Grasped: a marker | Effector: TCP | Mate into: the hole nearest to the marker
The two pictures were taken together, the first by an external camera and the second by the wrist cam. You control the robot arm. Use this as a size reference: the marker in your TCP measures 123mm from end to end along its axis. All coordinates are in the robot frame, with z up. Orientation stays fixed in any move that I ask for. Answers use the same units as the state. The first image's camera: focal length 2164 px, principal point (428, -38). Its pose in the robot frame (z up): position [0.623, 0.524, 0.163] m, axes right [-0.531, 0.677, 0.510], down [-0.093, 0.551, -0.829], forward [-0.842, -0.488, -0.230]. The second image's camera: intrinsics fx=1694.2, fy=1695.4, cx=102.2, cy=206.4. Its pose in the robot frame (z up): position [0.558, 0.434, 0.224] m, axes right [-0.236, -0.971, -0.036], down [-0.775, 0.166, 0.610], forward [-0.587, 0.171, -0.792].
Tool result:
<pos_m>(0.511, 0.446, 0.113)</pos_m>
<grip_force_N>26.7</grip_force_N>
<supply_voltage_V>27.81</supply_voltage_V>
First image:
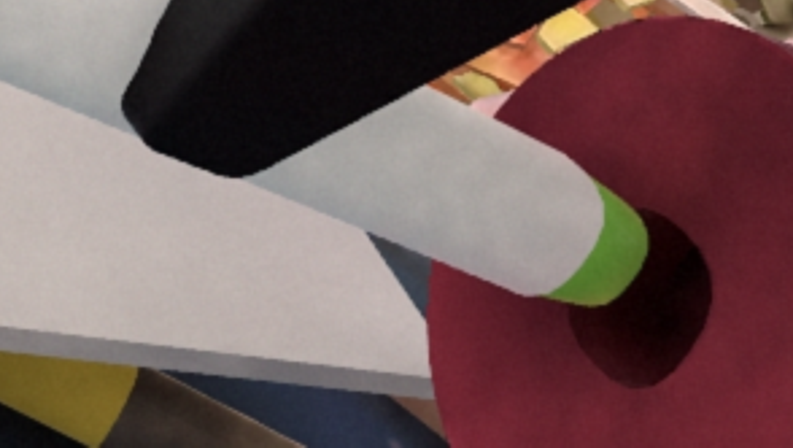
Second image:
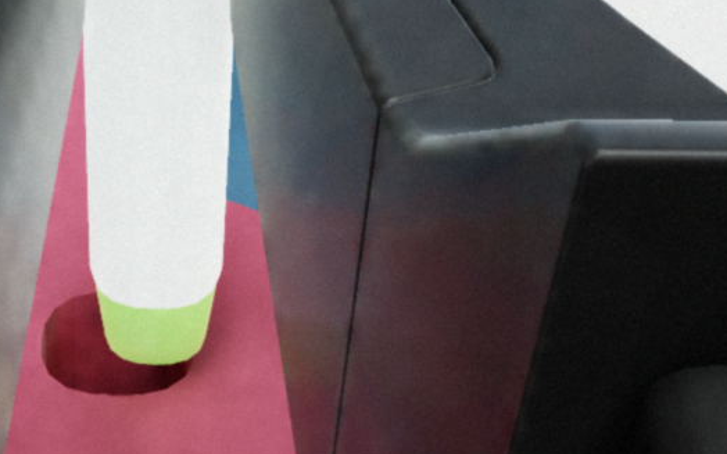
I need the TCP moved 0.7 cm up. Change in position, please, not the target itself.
(0.000, 0.000, 0.007)

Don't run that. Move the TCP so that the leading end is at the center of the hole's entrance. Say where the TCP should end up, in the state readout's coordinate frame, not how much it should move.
(0.509, 0.450, 0.111)
